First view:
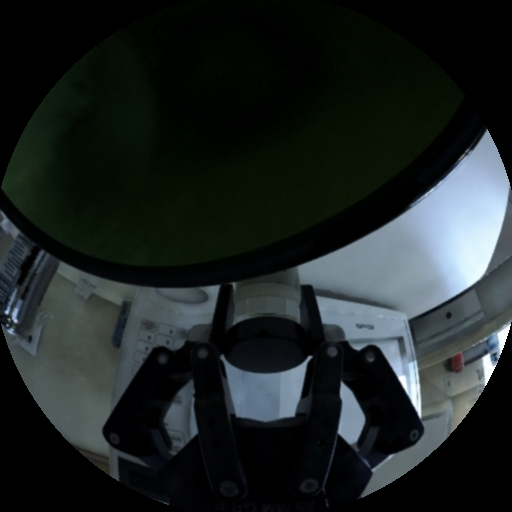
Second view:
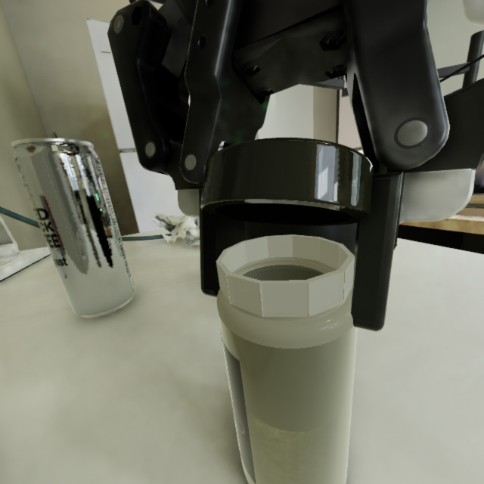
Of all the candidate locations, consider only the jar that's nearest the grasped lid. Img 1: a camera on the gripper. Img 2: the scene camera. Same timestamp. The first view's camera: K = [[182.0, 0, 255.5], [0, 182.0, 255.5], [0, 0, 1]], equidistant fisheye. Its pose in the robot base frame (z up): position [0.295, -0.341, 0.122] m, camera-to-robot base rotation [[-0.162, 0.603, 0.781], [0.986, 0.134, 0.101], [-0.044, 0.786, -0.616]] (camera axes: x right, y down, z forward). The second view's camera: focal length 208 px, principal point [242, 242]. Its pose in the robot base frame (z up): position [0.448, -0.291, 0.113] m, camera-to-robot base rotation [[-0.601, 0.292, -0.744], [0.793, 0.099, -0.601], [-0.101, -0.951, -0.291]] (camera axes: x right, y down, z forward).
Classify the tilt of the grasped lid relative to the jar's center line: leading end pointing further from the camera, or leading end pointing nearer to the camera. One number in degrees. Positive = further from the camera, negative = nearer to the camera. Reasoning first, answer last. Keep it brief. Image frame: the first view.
If it were straight, the grasped lid would be seen about 78° from end-on
It's seen about 58° from end-on
Its back end leans 78 - 58 = 20° nearer to the camera, so its leading end points further from the camera
So: 20

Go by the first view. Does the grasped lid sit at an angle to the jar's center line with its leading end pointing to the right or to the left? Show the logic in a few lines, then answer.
Leading end at [266, 340]
10 mm back along its center line: [266, 356]
If it were straight, that would be at [265, 358]
The difference has a component of 0.6 px to the right
At about 1.89 px/mm, that's 0.6 / 1.89 = 0.3 mm
Its back end leans asin(0.3 / 10) = 2° that way, so its leading end points to the left
So: left

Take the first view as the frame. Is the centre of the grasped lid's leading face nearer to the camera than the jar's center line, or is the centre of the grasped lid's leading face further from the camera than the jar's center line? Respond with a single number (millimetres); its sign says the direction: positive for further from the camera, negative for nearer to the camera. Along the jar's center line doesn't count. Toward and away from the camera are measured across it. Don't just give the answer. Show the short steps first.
The first view: leading end at [266, 340], jar at [267, 323]
The second view: leading end at [279, 216], jar at [280, 252]
Let g be the gap along the axis, d the offset away from the first view's camera, and s the offset to the right in the first view
s ≈ -0.1 mm
In the first view it looks 10.0 mm out along the axis: 0.96 g + 0.29 d = 10.0
In the second view it looks 10.2 mm out along the axis: 0.94 g - 0.34 d - 0.1 s = 10.2
Solving: g = 10.6 mm, d = -0.6 mm
So: -0.6
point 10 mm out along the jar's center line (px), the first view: [266, 339]
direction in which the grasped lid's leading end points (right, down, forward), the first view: [0.02, -0.52, 0.85]
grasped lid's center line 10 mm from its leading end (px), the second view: [282, 182]
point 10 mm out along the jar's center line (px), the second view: [279, 219]
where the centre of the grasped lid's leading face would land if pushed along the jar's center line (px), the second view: [281, 251]
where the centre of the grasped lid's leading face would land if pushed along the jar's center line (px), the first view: [266, 322]
